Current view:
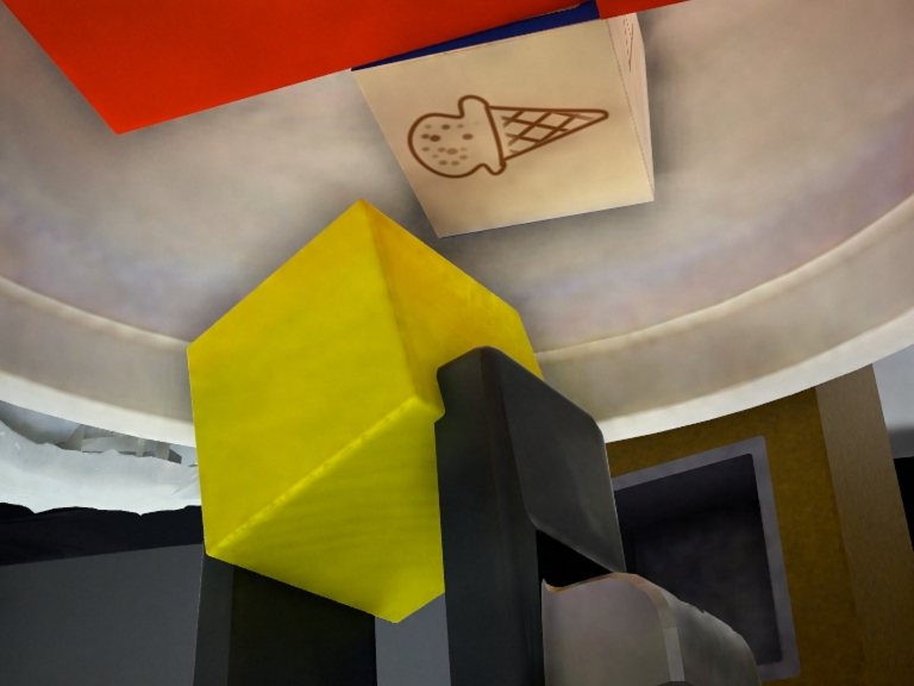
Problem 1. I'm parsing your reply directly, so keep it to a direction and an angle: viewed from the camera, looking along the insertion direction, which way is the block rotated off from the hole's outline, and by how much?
counterclockwise 18°
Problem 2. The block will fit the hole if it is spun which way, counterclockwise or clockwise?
clockwise
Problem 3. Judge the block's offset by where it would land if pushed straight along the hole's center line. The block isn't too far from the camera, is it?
Yes, it is.
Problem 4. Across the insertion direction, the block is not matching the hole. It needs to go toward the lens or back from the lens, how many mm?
Toward the lens, 2 mm.
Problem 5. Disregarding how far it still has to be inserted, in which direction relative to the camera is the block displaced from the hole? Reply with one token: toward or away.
away
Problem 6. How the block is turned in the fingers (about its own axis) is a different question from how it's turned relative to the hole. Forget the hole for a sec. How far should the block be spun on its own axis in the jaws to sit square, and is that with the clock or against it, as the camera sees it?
11 degrees with the clock
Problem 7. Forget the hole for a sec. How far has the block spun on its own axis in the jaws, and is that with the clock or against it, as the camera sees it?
11 degrees against the clock
